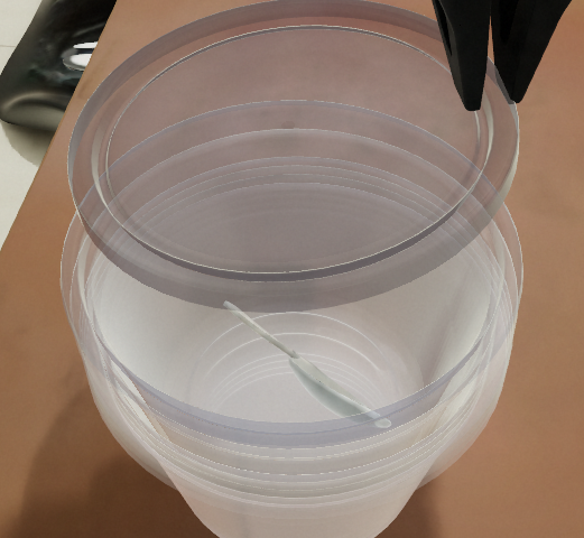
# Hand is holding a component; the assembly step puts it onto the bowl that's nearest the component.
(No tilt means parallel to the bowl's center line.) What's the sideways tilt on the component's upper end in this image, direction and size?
Left, 5°
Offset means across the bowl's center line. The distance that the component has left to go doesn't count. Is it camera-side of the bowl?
No.
